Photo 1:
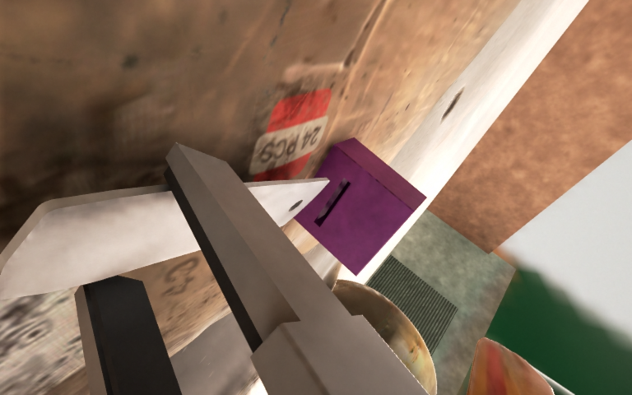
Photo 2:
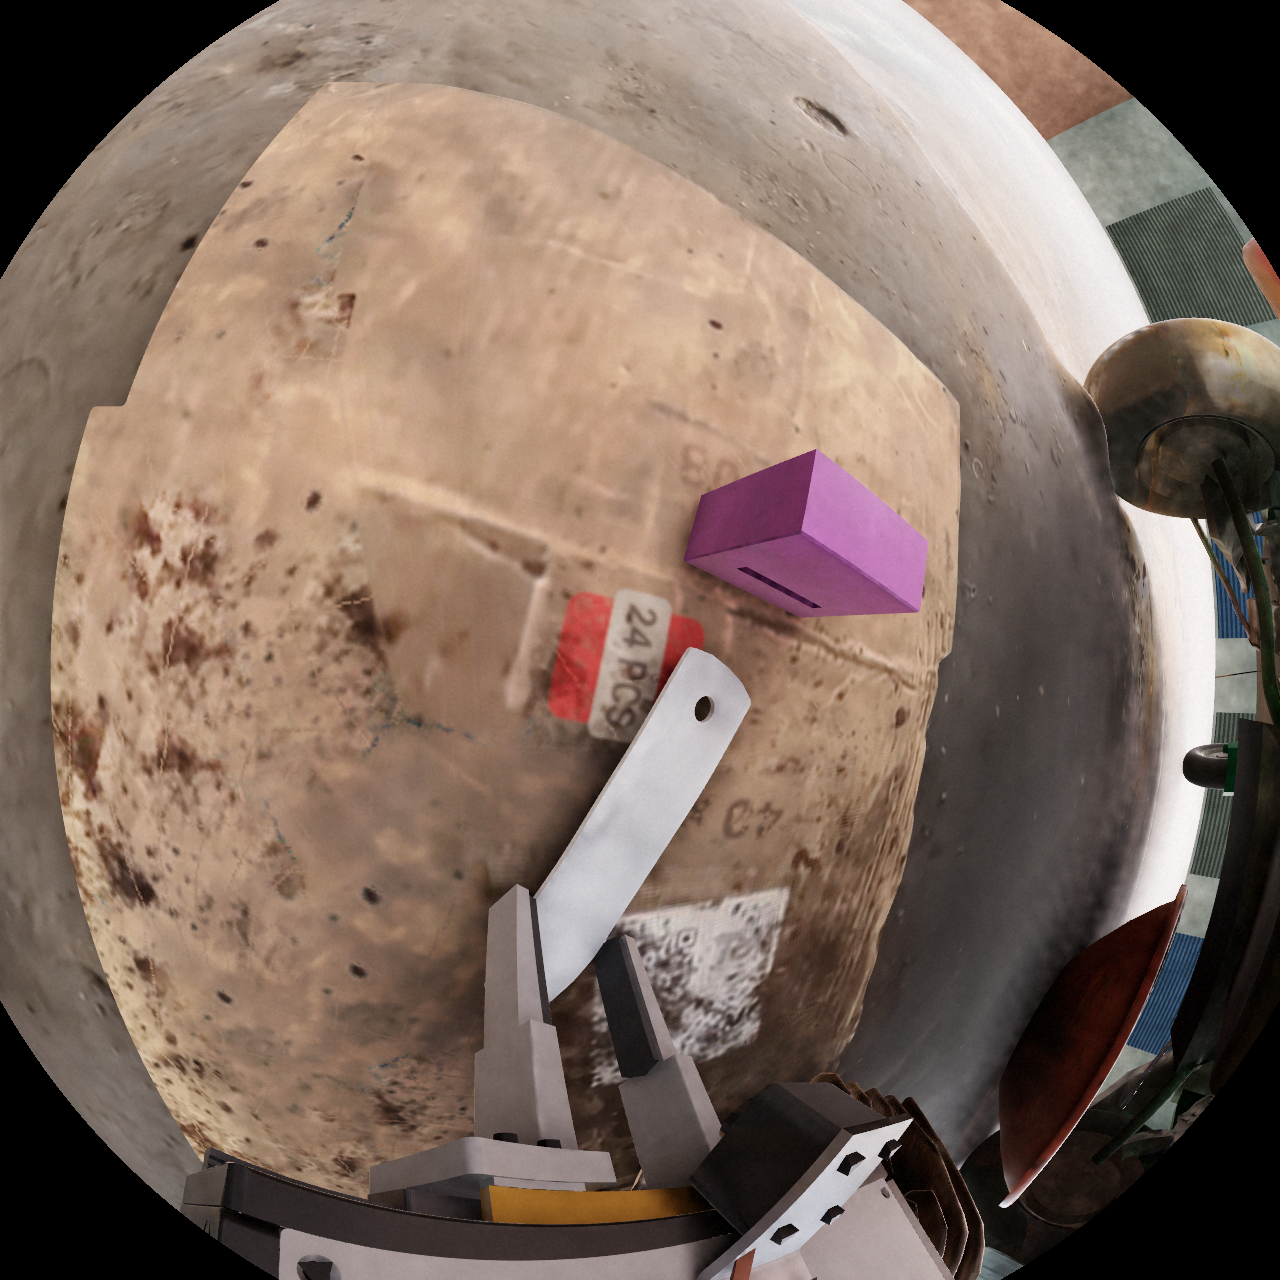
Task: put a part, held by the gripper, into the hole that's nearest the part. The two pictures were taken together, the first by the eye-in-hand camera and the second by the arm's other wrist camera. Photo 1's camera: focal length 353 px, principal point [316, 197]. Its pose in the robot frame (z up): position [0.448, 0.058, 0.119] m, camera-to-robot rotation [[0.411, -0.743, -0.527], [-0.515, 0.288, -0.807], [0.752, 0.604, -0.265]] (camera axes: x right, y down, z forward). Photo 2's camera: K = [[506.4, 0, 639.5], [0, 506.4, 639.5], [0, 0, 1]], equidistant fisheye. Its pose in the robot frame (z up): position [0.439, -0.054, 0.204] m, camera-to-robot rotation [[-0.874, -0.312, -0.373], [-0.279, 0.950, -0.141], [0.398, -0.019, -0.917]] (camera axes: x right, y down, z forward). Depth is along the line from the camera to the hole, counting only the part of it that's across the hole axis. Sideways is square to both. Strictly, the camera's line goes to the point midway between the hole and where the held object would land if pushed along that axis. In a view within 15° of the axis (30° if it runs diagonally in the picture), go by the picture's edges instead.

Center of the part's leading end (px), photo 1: [306, 202]
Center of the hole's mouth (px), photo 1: [331, 203]
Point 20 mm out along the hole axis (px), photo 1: [312, 215]
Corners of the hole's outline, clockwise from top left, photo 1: [344, 177], [350, 183], [319, 227], [313, 221]
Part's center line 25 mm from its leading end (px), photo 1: [283, 206]
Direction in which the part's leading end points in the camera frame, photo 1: [0.36, -0.06, 0.93]
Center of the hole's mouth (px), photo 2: [781, 588]
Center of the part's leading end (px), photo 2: [727, 668]
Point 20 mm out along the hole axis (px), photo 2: [768, 647]
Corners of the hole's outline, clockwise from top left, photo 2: [736, 568], [746, 566], [822, 607], [812, 608]
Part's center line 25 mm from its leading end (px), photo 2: [686, 737]
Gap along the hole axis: 30.5 mm
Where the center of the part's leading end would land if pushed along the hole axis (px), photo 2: [750, 577]
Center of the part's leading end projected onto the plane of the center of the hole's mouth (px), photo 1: [336, 185]

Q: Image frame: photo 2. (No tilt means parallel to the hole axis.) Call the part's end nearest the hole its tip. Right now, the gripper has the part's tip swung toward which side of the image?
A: Right

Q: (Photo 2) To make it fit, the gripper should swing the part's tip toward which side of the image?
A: Left

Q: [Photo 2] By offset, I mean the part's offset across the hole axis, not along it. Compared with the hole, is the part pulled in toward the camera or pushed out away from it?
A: Pulled in

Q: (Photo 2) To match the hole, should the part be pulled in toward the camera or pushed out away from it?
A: Pushed out

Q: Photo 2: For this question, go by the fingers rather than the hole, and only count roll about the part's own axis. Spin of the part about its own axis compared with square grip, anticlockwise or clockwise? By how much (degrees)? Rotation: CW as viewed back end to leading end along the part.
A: 7° clockwise

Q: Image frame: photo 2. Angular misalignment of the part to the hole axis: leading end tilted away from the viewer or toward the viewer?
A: Away

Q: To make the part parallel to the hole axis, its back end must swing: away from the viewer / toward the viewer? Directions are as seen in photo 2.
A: Away

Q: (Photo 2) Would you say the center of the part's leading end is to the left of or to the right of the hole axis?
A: Left

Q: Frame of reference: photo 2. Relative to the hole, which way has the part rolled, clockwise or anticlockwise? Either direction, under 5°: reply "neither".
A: Clockwise

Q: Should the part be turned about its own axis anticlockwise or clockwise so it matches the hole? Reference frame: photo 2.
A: Anticlockwise

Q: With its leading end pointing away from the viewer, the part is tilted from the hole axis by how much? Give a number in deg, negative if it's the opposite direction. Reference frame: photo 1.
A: +16
